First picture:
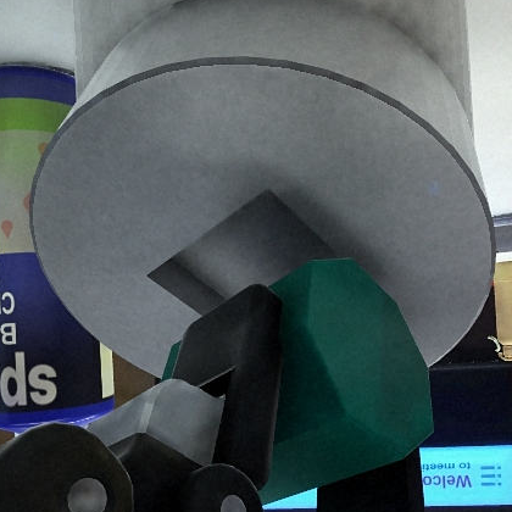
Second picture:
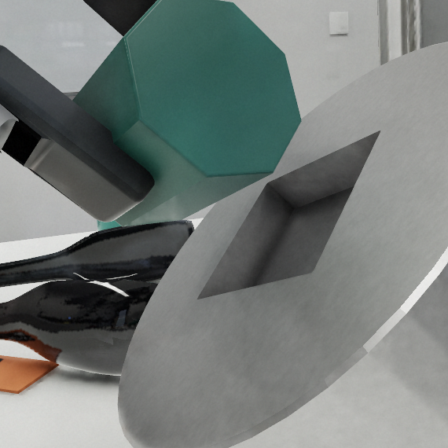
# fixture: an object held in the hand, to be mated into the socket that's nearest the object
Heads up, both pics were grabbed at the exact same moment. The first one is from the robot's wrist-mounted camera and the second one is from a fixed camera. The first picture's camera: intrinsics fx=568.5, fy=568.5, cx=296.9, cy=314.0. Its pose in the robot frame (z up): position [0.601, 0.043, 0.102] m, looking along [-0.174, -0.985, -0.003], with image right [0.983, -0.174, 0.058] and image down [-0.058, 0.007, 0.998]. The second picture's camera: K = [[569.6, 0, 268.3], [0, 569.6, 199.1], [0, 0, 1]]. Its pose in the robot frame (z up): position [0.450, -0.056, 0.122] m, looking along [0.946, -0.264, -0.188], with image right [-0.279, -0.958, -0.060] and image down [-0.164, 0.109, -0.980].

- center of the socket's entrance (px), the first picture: x=261, y=283
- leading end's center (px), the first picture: x=302, y=319
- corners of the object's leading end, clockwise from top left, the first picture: x=213, y=332, x=347, y=252, x=400, y=305, x=267, y=372
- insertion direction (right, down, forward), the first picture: [0.07, -0.74, 0.67]
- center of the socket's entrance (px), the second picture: x=285, y=218
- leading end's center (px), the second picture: x=236, y=174
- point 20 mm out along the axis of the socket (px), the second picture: x=220, y=157
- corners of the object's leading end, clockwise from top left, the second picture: x=210, y=172, x=305, y=116, x=271, y=177, x=177, y=225
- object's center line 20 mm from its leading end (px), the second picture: x=171, y=117
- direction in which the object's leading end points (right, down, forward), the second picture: [0.71, 0.62, 0.32]
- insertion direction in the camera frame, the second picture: [0.69, 0.65, 0.32]
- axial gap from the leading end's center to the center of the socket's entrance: 12.1 mm
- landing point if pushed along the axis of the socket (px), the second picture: x=271, y=208
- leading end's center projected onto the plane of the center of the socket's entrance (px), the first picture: x=306, y=281
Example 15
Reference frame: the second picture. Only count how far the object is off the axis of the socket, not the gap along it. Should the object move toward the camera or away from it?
toward
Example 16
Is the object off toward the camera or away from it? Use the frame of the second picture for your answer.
away
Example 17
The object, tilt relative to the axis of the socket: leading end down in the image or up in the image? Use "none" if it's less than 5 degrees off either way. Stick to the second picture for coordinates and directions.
none
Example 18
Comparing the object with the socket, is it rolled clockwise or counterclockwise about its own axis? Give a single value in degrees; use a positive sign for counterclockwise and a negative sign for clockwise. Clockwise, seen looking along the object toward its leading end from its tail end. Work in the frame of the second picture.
1
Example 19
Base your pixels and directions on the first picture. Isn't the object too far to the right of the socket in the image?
Yes
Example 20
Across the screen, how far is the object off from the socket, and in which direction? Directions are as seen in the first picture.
10.8 mm to the right
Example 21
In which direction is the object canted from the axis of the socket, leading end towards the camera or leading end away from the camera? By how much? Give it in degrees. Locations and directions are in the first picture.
away, 2 degrees
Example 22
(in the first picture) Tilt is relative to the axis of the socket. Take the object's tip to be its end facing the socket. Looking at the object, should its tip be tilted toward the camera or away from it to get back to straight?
toward
